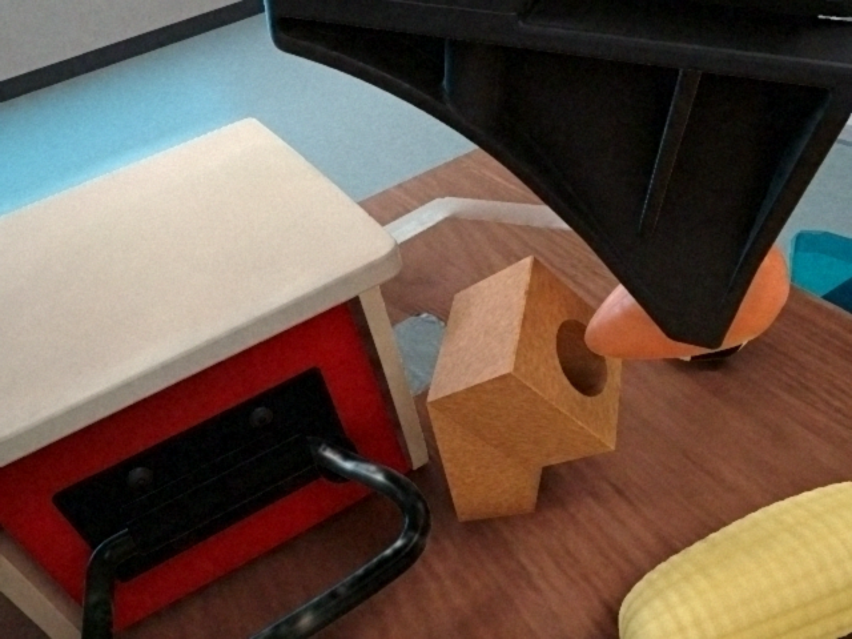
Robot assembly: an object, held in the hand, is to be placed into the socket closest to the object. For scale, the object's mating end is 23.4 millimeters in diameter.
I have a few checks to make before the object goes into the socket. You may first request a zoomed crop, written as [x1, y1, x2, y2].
[492, 160, 852, 520]
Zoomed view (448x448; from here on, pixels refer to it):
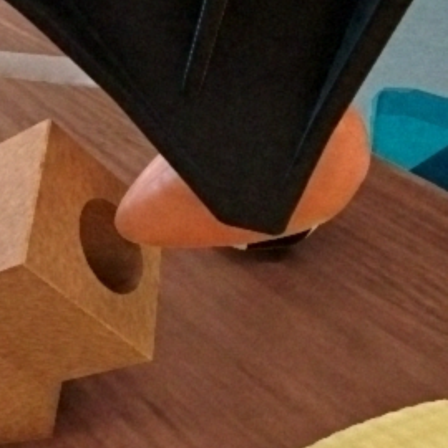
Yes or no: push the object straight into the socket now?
No. Tilt the object's back end 3° down in the image and 2° farther from the camera, pivoting on its leading end. Move the object 3 mm down in the image and 2 mm farther from the camera. Then push it straight in.
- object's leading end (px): [120, 228]
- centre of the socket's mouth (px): [111, 245]
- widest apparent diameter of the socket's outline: 102 px
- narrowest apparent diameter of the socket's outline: 56 px
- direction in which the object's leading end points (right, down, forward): [-0.60, 0.37, 0.71]
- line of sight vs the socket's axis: 57°
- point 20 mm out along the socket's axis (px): [183, 220]
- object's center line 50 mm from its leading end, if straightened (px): [327, 151]
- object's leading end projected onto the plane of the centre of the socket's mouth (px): [102, 234]
